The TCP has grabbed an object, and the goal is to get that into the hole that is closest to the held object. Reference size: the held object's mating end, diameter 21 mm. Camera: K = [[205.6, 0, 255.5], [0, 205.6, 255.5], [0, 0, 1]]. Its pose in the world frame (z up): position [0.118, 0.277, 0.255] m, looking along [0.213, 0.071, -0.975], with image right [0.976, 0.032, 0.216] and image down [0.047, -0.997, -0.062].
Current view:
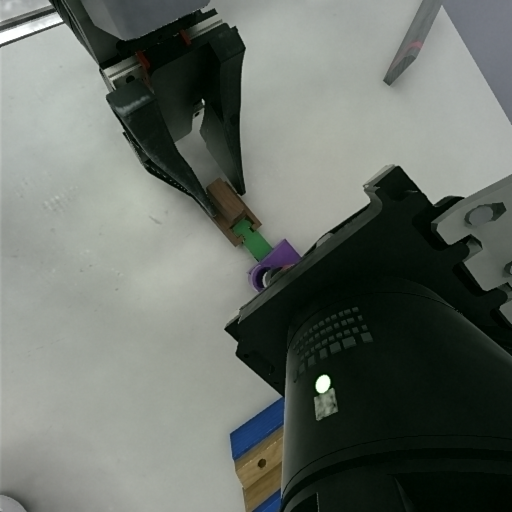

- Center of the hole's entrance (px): [267, 279]
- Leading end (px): [271, 280]
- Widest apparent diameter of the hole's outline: 24 px
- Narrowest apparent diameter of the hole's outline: 23 px
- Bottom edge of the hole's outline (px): [265, 290]
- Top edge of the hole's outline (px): [269, 267]
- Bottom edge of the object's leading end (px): [269, 289]
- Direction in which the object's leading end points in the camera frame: [-0.30, 0.11, 0.95]
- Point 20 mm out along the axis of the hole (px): [272, 279]
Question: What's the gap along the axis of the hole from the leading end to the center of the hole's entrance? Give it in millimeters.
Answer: Can't tell exactly from this far: about 0 to 19 mm. A closer look would settle it.
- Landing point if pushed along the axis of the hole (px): [268, 280]
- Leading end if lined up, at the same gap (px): [269, 279]
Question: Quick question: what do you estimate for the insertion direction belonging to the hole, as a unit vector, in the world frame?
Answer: [0.00, 0.00, -1.00]
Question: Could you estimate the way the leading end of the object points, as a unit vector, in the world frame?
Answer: [-0.09, -0.05, -0.99]
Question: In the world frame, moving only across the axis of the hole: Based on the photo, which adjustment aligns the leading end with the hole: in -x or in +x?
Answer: -x
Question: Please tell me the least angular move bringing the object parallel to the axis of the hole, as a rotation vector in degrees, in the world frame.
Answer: [3, -5, 0]
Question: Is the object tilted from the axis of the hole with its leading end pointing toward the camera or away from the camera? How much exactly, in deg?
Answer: Hard to tell from this view: somewhere between 15° toward and 31° away. I'd look again from closer, or from another side.
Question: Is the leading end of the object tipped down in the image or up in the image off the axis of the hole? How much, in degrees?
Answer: Unclear from this view: somewhere between 21° up and 25° down. I'd look again from closer, or from another side.
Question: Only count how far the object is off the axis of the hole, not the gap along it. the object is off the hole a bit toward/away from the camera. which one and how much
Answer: away, 2.3 mm
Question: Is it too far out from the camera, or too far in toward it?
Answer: Too far out from the camera, 2.3 mm.
